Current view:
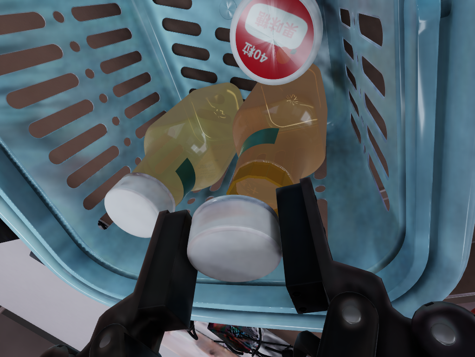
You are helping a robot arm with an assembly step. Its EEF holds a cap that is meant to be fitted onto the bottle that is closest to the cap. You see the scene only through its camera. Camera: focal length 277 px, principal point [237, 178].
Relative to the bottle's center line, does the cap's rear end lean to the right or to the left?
right
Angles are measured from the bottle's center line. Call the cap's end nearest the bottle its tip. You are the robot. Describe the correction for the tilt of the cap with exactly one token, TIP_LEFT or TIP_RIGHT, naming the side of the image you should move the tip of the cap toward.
TIP_RIGHT
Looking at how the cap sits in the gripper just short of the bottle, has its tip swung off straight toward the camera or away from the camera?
Its tip has swung 2° toward the camera.
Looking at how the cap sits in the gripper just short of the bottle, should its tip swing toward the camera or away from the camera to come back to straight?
Its tip should swing 2° away from the camera.
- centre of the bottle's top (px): [257, 203]
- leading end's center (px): [235, 225]
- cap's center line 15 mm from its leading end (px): [234, 254]
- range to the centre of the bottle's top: 13.8 cm
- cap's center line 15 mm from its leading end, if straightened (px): [225, 251]
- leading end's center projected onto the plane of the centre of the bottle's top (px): [245, 200]
